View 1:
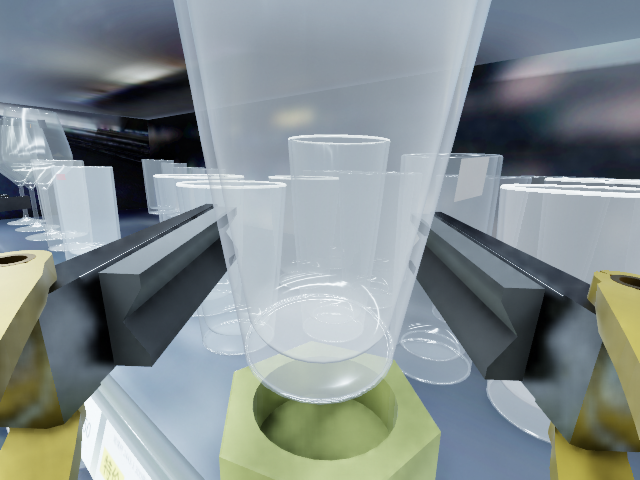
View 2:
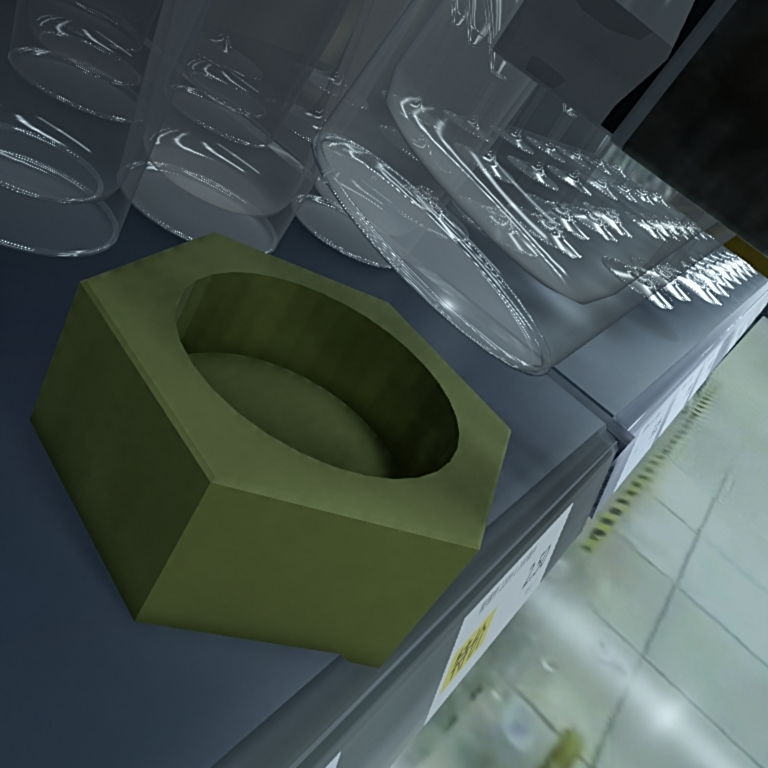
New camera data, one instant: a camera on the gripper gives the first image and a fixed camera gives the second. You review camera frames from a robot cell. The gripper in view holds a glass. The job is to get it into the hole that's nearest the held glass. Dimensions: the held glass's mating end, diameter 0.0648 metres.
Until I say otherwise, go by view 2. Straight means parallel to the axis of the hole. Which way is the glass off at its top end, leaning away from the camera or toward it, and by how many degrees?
Away from the camera, 4°
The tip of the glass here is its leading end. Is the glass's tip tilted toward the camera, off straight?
Yes.
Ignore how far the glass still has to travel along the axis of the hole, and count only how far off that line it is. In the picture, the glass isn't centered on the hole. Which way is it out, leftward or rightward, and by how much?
Rightward, 6.7 mm
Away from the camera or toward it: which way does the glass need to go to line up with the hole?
away
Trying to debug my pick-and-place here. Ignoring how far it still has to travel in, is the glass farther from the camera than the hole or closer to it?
Closer
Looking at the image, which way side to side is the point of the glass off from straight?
Left
